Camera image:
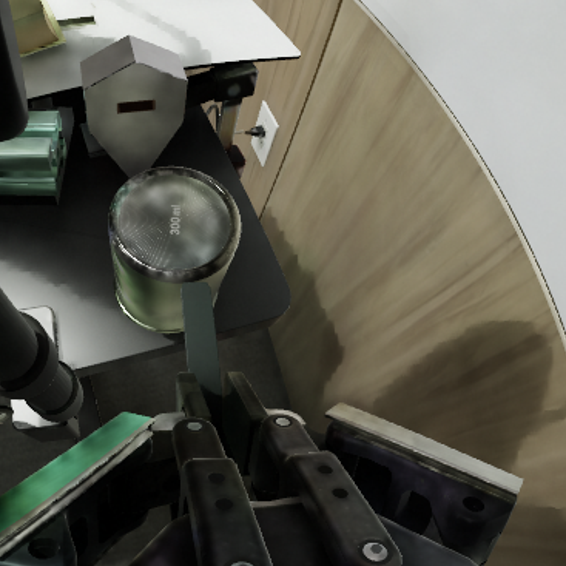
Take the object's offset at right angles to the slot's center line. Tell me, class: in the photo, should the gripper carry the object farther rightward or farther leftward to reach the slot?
It should carry it farther leftward.
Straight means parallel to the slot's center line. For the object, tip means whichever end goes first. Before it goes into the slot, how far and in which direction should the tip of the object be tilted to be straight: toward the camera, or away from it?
2° away from the camera
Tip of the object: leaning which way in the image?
Right
